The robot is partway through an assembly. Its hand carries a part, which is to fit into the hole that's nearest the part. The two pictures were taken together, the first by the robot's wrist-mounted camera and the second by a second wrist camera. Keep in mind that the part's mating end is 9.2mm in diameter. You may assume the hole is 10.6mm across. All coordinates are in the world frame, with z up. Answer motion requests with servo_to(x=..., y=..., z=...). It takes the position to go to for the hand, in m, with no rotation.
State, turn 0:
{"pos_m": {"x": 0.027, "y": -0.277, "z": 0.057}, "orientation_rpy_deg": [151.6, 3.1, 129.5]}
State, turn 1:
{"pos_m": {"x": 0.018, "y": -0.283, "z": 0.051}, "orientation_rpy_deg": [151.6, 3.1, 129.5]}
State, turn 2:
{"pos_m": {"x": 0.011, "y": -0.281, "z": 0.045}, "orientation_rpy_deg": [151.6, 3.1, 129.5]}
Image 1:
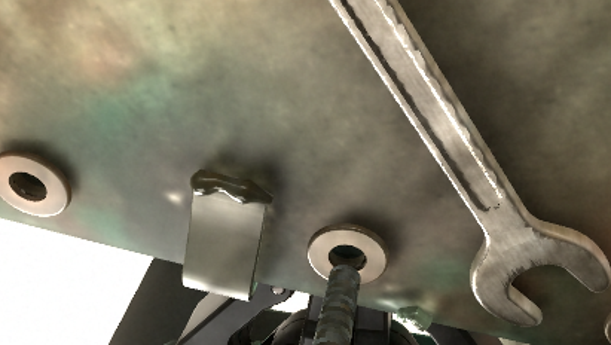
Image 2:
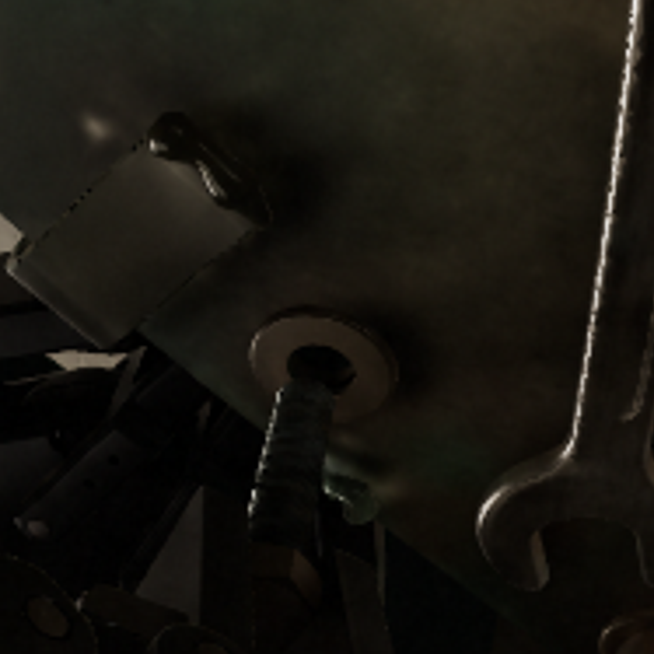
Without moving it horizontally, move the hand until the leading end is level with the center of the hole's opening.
servo_to(x=0.011, y=-0.281, z=0.040)
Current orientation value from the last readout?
[151.6, 3.1, 129.5]
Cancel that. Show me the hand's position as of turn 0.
{"x": 0.027, "y": -0.277, "z": 0.057}
